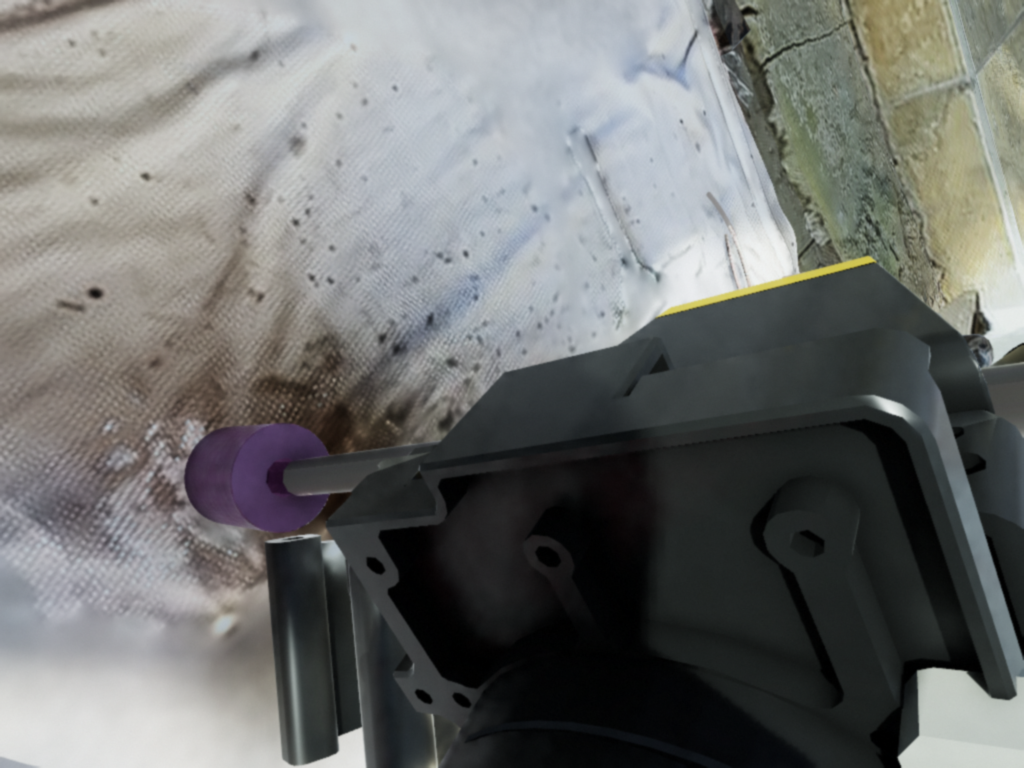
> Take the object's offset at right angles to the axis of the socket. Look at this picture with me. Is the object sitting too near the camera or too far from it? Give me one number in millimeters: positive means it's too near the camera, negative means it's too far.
-2.9 mm

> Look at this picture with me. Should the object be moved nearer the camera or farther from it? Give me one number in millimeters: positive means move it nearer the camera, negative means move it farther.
+2.9 mm

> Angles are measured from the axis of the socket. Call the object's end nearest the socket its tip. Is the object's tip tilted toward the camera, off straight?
Yes.

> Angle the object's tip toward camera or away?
away

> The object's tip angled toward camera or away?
toward

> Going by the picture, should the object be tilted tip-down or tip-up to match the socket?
tip-up
